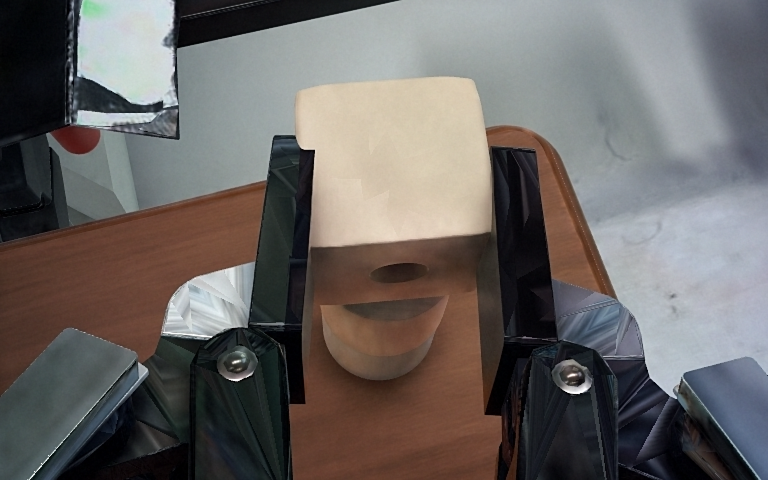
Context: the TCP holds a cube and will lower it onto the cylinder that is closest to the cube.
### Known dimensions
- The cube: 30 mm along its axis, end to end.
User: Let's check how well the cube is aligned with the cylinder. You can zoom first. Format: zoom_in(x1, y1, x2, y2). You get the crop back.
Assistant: zoom_in(250, 90, 500, 340)
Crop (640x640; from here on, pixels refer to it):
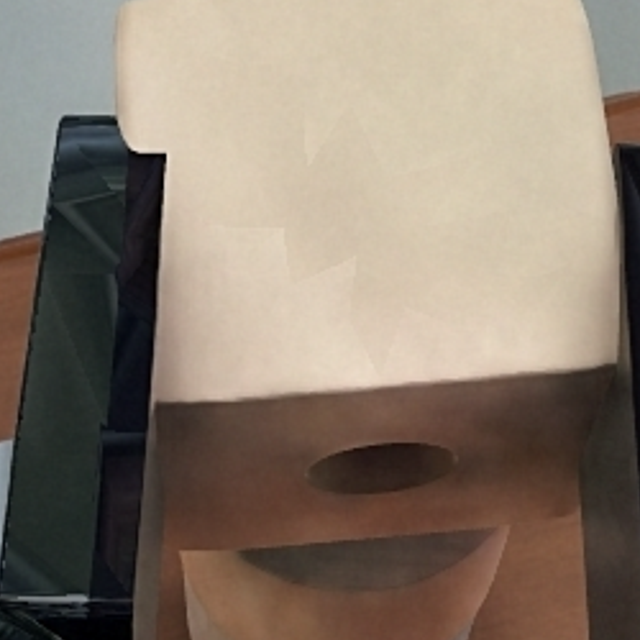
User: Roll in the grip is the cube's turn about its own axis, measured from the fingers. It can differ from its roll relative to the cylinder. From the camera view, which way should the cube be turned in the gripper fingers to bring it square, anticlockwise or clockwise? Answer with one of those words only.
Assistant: clockwise
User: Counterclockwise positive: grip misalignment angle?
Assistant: +8°
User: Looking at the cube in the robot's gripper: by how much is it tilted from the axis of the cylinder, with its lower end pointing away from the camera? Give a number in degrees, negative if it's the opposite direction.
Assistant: +1
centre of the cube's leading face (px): (352, 357)
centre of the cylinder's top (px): (350, 408)
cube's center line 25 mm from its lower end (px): (366, 207)
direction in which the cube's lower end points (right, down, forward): [-0.03, 0.36, 0.93]
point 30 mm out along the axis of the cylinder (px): (364, 237)
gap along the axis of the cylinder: 10.7 mm
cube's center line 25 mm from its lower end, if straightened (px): (365, 201)
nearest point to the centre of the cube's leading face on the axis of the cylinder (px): (354, 354)
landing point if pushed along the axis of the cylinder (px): (348, 411)
